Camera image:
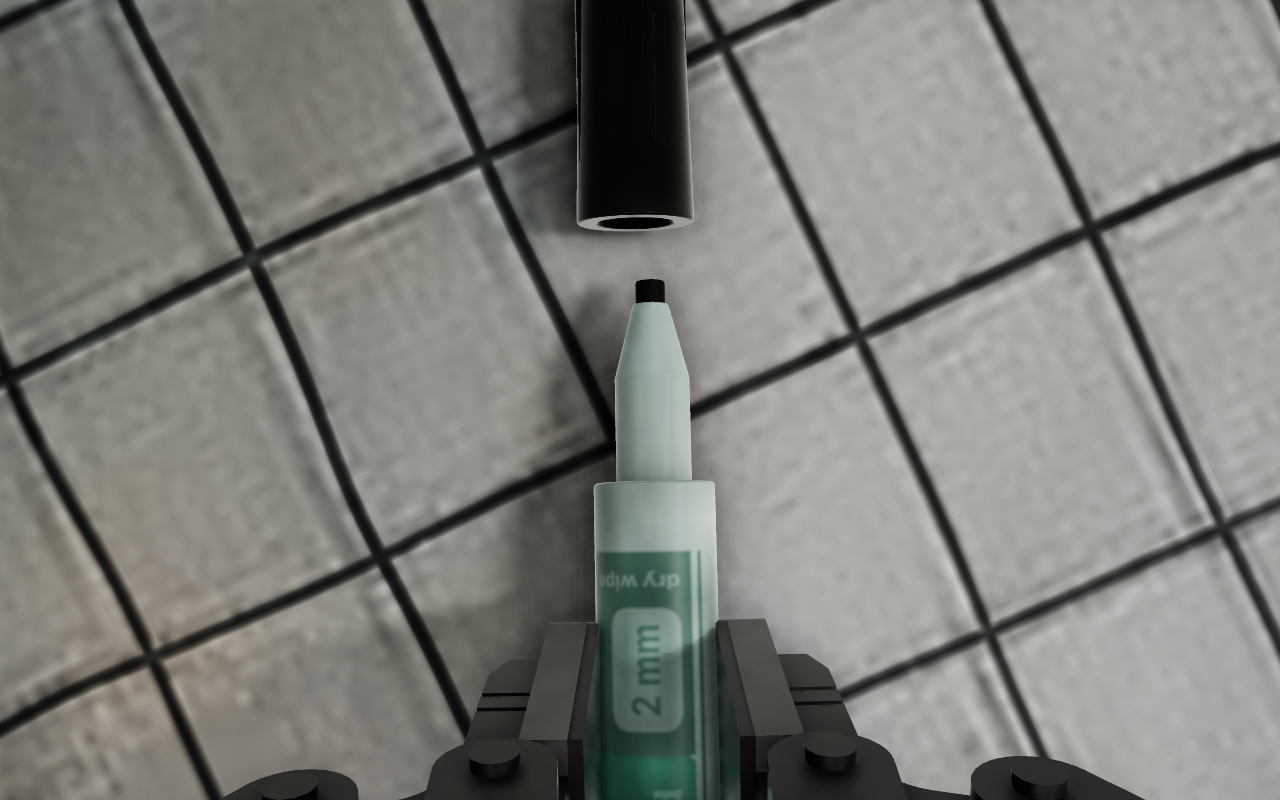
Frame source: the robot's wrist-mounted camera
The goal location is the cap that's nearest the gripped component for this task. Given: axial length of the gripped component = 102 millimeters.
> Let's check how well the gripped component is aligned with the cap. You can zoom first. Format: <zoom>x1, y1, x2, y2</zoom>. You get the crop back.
<zoom>460, 90, 850, 480</zoom>
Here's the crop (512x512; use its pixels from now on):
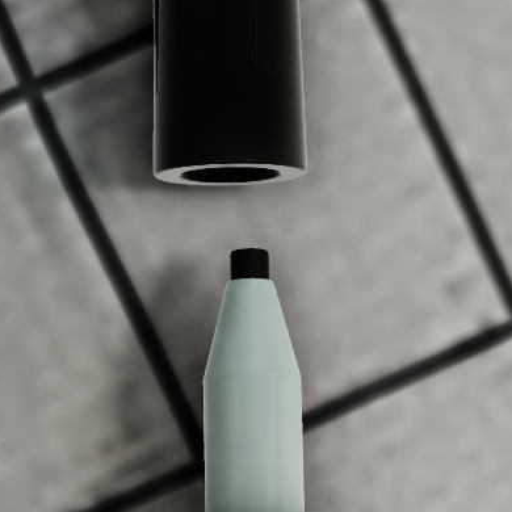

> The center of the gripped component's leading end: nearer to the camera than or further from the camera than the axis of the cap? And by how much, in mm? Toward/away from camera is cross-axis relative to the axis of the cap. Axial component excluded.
further, 0.1 mm

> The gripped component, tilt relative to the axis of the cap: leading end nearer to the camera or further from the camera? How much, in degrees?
further, 7°

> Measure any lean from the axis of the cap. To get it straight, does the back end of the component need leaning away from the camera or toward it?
Away from the camera

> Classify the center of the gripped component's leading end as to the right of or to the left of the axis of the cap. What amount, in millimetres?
right, 1.8 mm

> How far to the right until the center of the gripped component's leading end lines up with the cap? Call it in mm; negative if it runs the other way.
-1.8

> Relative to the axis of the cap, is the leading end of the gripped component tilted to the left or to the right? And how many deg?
0°

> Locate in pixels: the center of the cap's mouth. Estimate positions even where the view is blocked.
(230, 175)

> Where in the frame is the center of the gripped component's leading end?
(249, 252)

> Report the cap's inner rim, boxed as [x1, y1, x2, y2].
[181, 167, 279, 182]

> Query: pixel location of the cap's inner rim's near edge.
(229, 167)

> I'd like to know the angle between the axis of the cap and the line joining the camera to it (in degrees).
82°

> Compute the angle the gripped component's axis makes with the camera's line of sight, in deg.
78°

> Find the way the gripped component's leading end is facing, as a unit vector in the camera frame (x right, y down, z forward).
[-0.02, -0.99, 0.11]

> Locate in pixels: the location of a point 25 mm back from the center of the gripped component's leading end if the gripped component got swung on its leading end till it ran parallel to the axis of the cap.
(254, 494)

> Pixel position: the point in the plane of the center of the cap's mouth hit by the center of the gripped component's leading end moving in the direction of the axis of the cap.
(247, 174)
